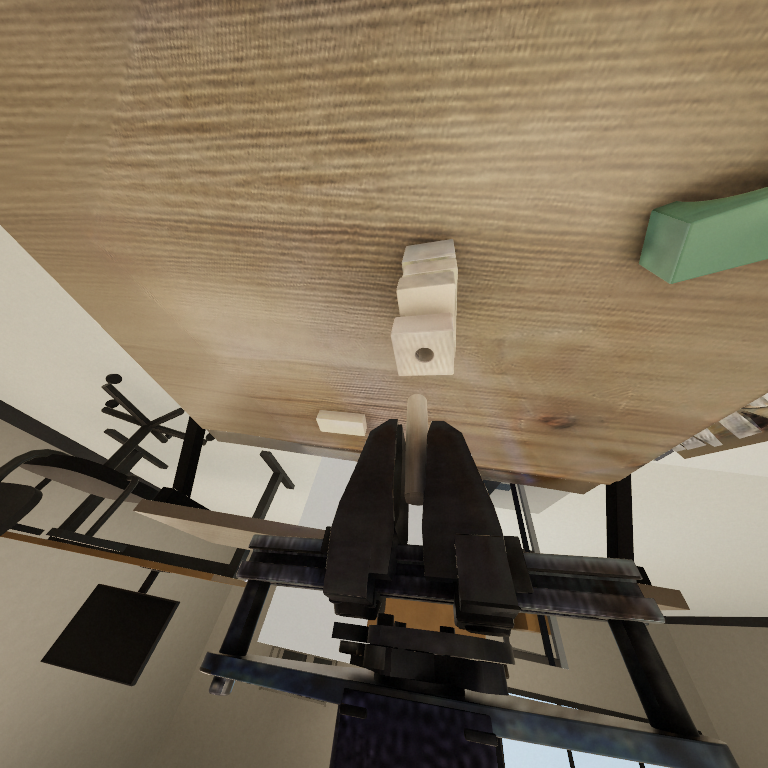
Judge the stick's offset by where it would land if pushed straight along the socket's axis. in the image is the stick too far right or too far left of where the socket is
too far left
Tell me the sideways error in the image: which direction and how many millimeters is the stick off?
Left, 2 mm
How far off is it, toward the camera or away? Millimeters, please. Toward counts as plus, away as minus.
-9 mm
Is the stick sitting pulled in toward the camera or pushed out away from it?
Pushed out away from the camera, 9 mm.
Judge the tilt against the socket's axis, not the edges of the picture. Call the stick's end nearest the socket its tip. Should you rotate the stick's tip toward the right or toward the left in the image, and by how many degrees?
Toward the right, 3°
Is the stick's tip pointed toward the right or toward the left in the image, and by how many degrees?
Toward the left, 3°
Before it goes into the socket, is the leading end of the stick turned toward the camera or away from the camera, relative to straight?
away
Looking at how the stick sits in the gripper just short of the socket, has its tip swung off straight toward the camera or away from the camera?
Its tip has swung 7° away from the camera.
